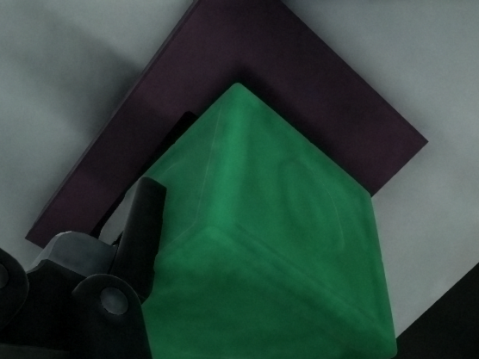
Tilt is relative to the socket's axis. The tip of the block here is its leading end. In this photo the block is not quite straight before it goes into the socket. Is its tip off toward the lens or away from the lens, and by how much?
Toward the lens, 14°
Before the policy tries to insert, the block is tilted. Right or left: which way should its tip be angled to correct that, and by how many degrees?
Left, 12 degrees
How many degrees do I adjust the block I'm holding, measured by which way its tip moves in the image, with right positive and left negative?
-12°
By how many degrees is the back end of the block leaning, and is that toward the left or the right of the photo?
12°, toward the left.
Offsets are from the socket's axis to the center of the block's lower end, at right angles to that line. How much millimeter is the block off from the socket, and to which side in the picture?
15 mm to the right
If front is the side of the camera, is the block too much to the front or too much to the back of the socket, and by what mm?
Too much to the front, 16 mm.
